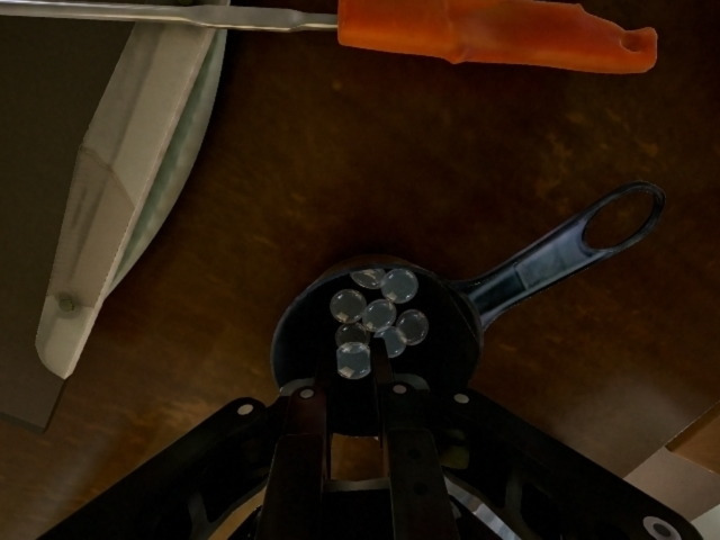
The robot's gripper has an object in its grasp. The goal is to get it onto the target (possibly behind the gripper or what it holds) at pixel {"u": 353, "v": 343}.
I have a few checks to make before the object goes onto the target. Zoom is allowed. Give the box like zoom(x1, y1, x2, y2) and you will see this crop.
zoom(280, 280, 400, 400)
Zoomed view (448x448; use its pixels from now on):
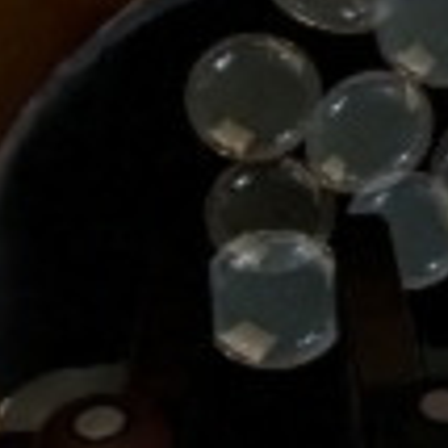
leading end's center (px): [274, 282]
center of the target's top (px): [271, 236]
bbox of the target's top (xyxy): [231, 202, 311, 270]
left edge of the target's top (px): [230, 238]
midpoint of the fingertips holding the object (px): [275, 292]
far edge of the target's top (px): [273, 270]
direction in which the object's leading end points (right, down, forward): [-0.03, -0.36, 0.93]
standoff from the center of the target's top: 16.8 mm
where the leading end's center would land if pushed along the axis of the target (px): [271, 207]
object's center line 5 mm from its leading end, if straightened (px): [275, 307]
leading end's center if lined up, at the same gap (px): [275, 313]

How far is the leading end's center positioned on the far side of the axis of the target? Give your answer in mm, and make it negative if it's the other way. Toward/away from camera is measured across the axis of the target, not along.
-4.8
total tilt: 1°
